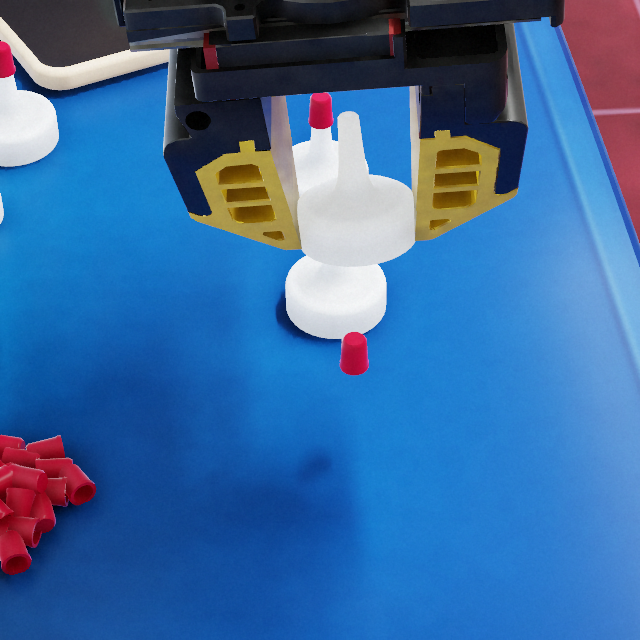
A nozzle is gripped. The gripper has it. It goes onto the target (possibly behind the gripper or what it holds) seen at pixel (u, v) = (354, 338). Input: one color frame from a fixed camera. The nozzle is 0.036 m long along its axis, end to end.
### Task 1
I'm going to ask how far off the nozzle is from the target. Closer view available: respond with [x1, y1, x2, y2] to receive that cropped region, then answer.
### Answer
[160, 140, 510, 490]
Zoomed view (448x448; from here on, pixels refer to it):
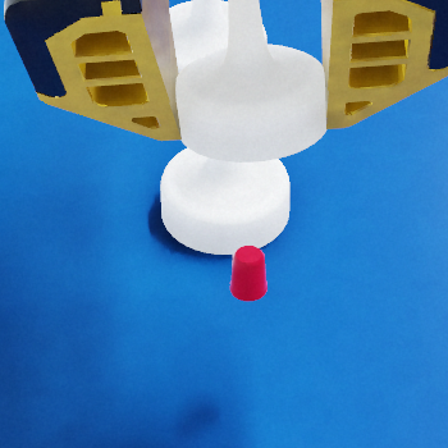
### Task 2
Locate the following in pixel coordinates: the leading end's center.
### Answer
(253, 124)
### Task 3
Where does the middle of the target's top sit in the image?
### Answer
(248, 254)
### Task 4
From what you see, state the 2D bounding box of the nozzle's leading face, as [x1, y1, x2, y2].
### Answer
[177, 88, 330, 162]
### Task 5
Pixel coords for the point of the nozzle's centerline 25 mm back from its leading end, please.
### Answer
(244, 17)
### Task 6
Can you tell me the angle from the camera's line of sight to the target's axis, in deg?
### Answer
47 degrees
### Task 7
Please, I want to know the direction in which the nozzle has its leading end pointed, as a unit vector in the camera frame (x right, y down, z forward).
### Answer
[0.08, 0.85, 0.52]
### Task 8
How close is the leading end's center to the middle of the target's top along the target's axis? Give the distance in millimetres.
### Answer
38.7 mm
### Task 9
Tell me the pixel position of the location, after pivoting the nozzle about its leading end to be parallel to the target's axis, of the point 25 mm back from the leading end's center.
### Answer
(253, 28)
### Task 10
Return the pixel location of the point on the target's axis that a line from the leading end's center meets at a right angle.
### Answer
(248, 118)
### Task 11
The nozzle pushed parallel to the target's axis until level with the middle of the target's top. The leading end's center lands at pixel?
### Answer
(253, 260)
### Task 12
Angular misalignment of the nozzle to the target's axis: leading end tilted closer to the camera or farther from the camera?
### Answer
Closer
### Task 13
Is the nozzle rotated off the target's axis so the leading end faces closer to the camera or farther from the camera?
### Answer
Closer
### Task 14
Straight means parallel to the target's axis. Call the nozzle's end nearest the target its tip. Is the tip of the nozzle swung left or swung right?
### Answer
It's swung right.
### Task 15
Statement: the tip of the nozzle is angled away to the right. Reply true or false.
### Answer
true
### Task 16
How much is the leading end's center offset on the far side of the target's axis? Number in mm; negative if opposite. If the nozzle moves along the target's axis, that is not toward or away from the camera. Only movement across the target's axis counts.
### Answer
-2.0
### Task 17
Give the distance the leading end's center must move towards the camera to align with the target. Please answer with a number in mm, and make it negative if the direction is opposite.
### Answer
-2.0
